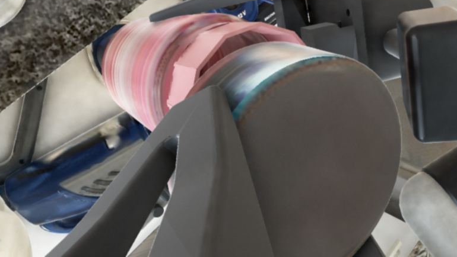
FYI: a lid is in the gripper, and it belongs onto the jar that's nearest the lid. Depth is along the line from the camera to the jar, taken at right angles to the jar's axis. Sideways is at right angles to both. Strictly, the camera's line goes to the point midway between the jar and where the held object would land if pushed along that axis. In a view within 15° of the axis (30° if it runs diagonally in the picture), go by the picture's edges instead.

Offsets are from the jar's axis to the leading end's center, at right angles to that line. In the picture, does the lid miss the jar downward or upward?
It misses downward in the picture.

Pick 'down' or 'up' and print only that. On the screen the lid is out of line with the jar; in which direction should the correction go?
up

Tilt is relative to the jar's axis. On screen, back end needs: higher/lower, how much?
Higher, 5°

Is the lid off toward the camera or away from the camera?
toward the camera
